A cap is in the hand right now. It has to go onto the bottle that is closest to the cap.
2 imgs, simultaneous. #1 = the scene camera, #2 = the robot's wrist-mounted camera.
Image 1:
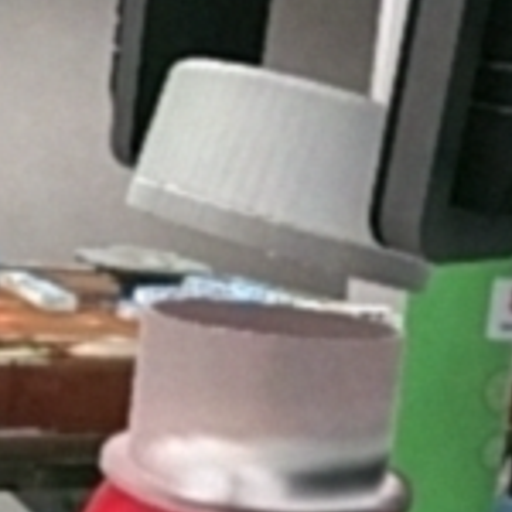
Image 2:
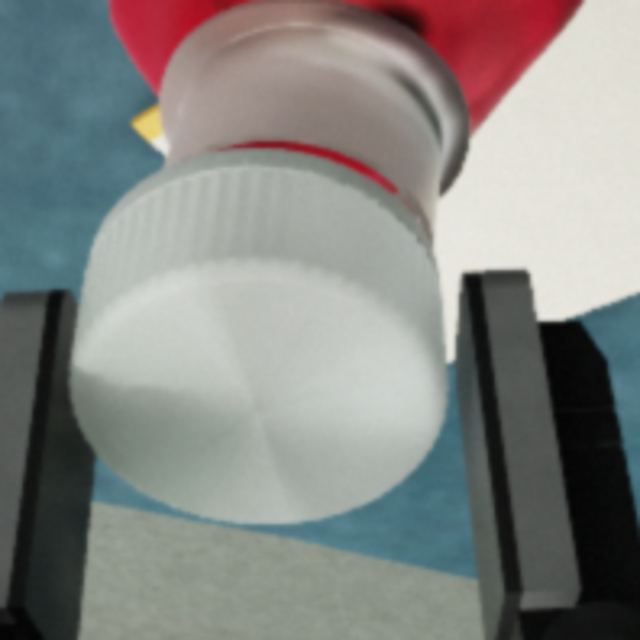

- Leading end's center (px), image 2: (264, 291)
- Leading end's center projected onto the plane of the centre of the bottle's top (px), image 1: (264, 313)
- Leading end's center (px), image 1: (272, 247)
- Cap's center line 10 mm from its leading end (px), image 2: (261, 351)
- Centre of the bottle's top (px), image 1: (272, 315)
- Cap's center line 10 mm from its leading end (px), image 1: (295, 174)
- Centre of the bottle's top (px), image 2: (291, 240)
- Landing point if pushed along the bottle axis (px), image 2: (274, 235)
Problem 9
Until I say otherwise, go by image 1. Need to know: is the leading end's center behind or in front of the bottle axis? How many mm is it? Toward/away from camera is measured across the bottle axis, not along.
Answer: 1.8 mm behind
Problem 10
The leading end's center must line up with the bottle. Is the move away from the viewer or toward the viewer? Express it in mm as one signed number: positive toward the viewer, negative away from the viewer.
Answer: 1.8
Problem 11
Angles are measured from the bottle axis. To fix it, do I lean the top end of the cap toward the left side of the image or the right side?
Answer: Left side
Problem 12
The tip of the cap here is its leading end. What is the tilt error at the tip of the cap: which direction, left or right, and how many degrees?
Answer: Left, 11°
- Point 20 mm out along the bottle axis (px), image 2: (267, 372)
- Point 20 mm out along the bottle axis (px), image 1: (289, 162)
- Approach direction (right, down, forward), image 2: [0.14, -0.76, 0.63]
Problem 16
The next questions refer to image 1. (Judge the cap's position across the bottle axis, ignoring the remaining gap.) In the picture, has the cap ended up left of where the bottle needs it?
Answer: Yes
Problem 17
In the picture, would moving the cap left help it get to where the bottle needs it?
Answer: No
